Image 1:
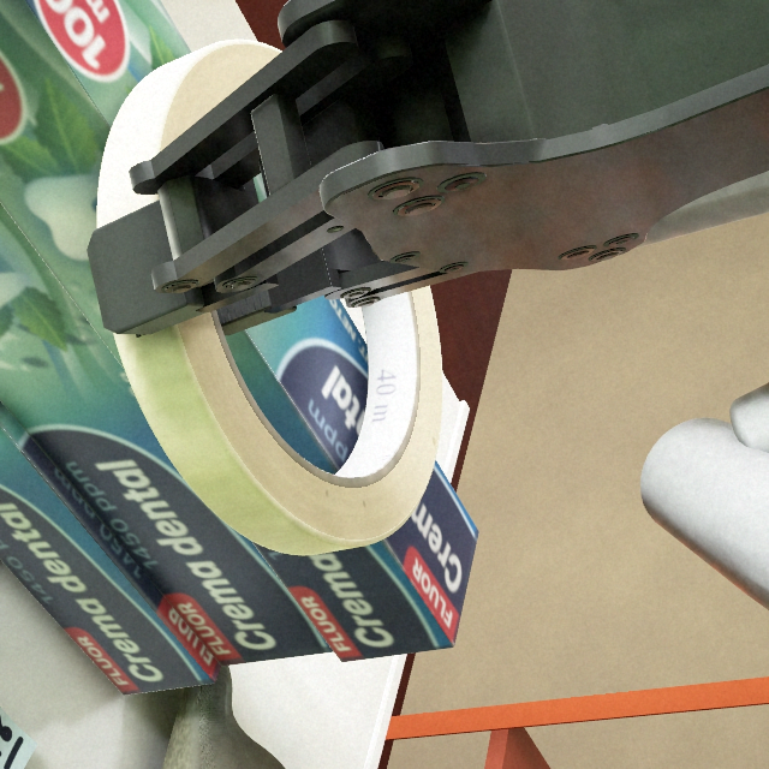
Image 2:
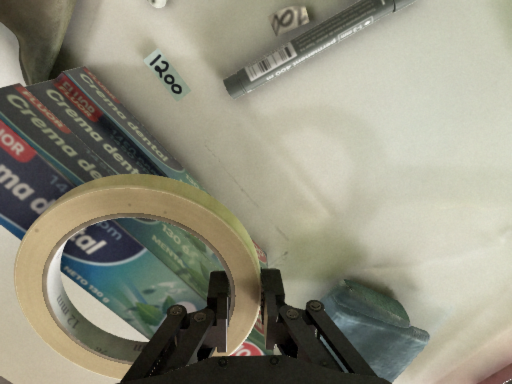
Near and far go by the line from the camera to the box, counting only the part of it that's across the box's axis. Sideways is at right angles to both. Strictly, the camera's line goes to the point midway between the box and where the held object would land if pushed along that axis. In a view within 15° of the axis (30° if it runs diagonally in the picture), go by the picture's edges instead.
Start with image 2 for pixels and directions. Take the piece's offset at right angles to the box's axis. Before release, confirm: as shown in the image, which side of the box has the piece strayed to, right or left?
Right
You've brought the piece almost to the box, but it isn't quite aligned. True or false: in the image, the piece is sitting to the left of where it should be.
False
